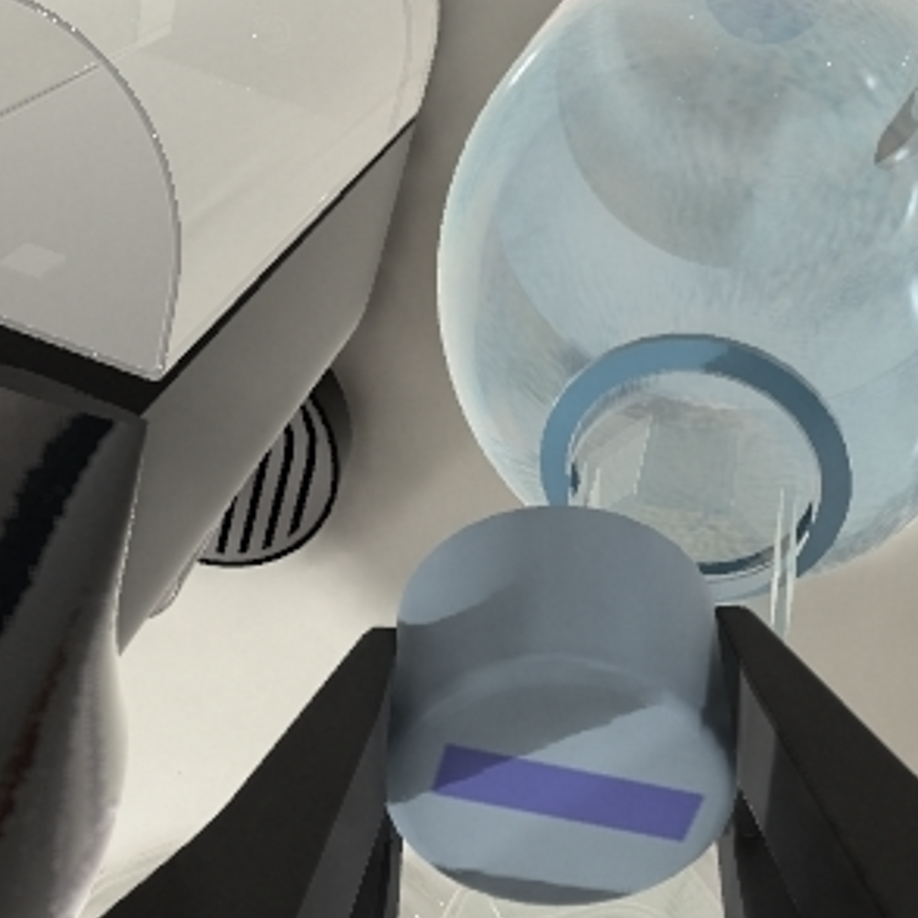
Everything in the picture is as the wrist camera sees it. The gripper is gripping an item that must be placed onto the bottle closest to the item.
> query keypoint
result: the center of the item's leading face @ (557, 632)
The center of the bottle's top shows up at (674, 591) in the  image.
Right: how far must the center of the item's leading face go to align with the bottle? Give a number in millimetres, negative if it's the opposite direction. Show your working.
Leading end at (557, 632), bottle at (674, 591)
Gap along the axis ≈ 7.0 mm
Pushed straight on, it lands at (570, 582)
Its miss has a component of 103.2 px left
Scale that way ≈ 10.81 px/mm
Offset = 103.2 / 10.81 = 9.5 mm
Answer: 9.5
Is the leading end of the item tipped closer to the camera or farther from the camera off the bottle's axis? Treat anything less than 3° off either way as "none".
none
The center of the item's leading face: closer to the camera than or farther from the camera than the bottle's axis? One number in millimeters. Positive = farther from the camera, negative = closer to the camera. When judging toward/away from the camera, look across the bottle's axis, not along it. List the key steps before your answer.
Leading end at (557, 632), bottle at (674, 591)
Gap along the axis ≈ 7.0 mm
Pushed straight on, it lands at (570, 582)
Its miss has a component of 15.8 px farther from the camera
Scale that way ≈ 8.52 px/mm
Offset = 15.8 / 8.52 = 1.9 mm
Answer: 1.9
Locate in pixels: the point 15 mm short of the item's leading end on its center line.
(560, 772)
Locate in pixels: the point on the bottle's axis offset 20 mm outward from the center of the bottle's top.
(648, 756)
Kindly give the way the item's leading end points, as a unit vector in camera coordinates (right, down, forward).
[0.01, -0.46, 0.89]
